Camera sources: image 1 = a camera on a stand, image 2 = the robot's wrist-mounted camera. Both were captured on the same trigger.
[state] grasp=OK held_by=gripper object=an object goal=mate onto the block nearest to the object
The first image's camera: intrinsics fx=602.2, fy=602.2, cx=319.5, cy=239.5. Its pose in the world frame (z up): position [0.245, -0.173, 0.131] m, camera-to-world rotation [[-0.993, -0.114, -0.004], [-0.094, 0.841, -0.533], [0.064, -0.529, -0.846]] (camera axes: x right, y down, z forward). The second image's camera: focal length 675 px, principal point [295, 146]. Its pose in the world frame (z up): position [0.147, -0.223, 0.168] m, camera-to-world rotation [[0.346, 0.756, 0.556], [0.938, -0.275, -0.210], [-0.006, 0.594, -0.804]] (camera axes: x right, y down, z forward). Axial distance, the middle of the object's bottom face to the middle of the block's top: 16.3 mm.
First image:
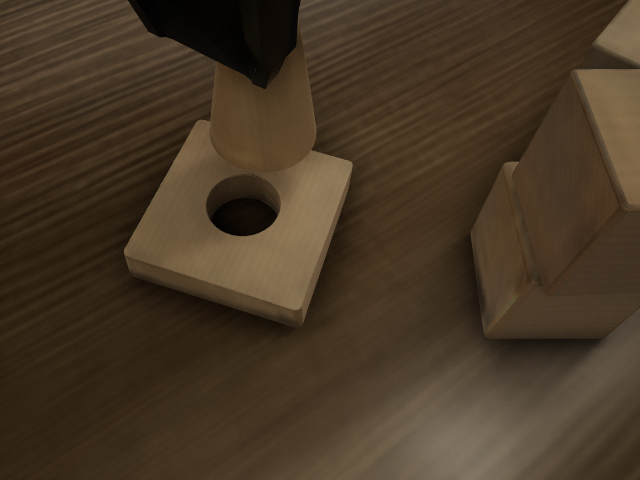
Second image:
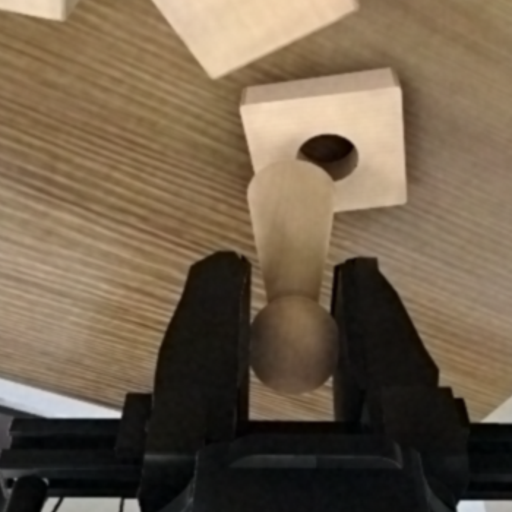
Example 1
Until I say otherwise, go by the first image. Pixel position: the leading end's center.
[263, 131]

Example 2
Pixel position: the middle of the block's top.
[244, 205]

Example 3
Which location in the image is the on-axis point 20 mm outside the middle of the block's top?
[240, 152]

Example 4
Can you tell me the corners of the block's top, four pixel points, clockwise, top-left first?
[198, 117], [354, 161], [300, 312], [118, 255]

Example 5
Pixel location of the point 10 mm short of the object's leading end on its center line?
[262, 100]

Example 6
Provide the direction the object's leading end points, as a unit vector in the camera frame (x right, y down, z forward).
[-0.06, 0.51, 0.86]

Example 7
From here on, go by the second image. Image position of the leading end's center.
[291, 194]

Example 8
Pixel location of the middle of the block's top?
[328, 157]

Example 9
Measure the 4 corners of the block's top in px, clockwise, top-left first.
[238, 105], [401, 85], [409, 204], [265, 220]

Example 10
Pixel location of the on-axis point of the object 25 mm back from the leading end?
[292, 260]

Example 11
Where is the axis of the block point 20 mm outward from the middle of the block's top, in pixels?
[330, 202]

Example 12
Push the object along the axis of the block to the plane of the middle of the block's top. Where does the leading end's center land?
[292, 158]

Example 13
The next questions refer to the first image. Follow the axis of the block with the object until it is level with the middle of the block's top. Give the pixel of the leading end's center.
[264, 175]

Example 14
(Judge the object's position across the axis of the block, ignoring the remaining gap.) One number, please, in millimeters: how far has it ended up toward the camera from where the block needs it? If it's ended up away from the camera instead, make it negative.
-9.1 mm

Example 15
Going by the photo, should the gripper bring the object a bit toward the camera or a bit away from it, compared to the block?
A bit toward the camera, 9.1 mm.
